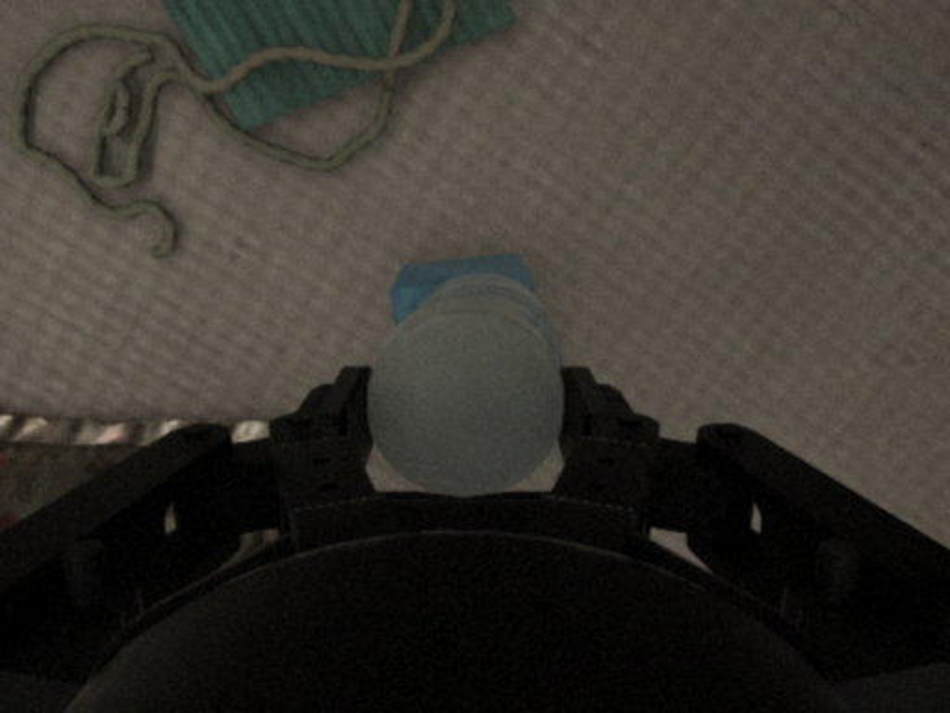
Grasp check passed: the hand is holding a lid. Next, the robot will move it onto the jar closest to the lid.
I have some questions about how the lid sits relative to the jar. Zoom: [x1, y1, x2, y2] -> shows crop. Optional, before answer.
[310, 160, 640, 490]
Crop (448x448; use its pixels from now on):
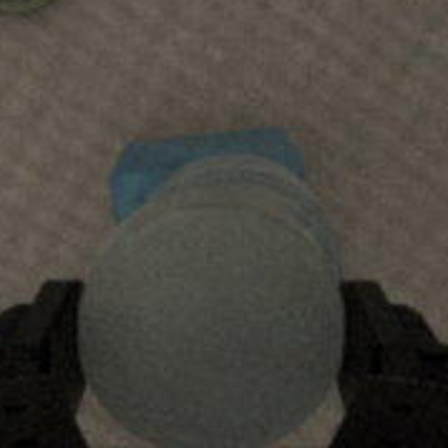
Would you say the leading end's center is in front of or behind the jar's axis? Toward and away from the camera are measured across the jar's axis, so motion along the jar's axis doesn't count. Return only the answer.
In front
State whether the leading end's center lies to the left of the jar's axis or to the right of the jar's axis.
Left
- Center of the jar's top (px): (237, 296)
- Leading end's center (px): (211, 306)
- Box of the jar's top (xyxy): [133, 196, 339, 391]
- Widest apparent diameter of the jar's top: 207 px
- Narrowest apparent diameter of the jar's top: 194 px
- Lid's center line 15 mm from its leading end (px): (211, 331)
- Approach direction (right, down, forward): [-0.02, -0.28, 0.96]
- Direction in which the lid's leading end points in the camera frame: [-0.02, -0.28, 0.96]
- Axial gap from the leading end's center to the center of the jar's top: 12 mm
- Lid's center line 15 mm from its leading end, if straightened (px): (211, 331)
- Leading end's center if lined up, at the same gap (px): (239, 315)
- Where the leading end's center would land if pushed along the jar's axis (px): (210, 287)
